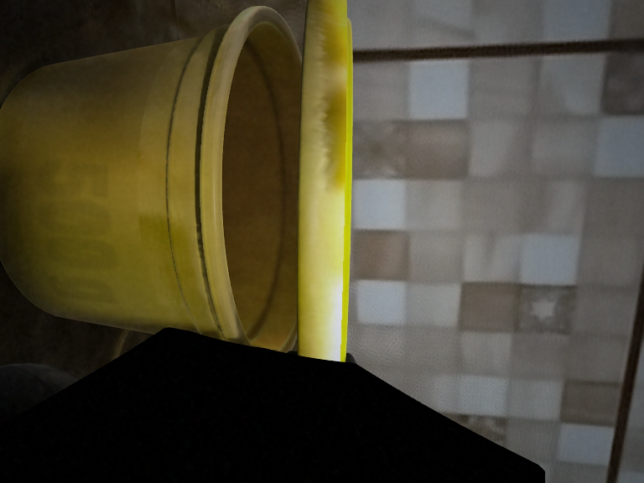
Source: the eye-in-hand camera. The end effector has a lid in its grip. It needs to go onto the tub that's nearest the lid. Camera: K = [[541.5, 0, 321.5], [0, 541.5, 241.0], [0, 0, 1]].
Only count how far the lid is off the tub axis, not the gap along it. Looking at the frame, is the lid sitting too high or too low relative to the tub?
Too low

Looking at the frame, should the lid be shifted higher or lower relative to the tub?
Higher

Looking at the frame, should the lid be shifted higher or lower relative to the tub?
Higher

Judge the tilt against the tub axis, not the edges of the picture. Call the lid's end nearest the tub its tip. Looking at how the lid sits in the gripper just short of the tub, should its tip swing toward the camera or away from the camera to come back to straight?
Its tip should swing 10.5° away from the camera.

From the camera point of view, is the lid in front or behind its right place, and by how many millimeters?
In front, 18.4 mm

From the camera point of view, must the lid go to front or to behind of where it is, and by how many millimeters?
To behind, 18.4 mm
